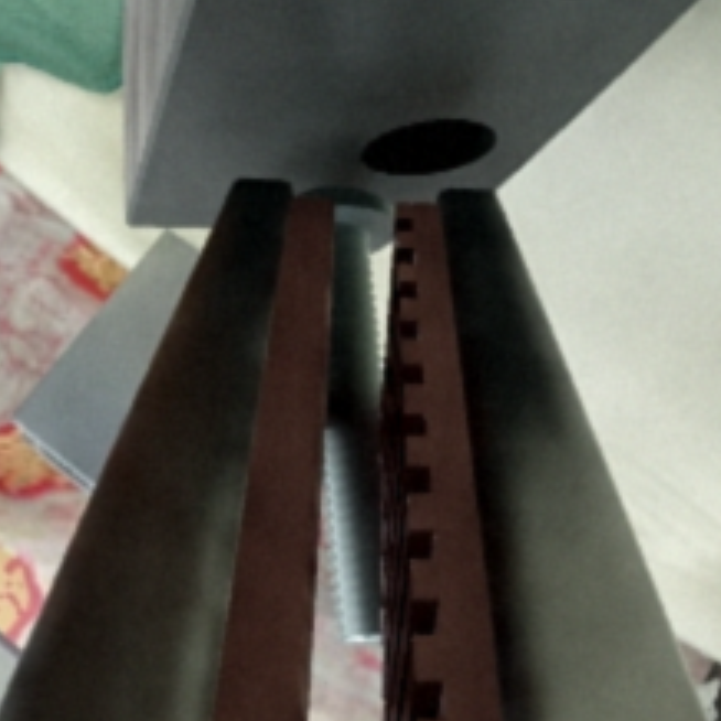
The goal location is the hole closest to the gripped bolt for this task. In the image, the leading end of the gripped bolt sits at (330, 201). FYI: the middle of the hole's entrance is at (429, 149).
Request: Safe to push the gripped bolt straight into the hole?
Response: Not yet. Tilt the gripped bolt's tail end 7 degrees away from the viewer, pivoting on its leading end. Shift the gripped bolt 0.009 m to the right and 0.002 m toward the viewer. Then guide it straight in.

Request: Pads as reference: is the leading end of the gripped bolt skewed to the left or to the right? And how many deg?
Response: 8 degrees left
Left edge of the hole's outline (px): (361, 158)
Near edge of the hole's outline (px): (429, 120)
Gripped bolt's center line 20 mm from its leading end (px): (352, 422)
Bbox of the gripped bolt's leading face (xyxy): [273, 173, 386, 227]
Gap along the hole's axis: 0.003 m
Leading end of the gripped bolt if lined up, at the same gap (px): (434, 181)
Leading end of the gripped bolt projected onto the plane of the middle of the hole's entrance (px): (327, 169)
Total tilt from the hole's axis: 7 degrees
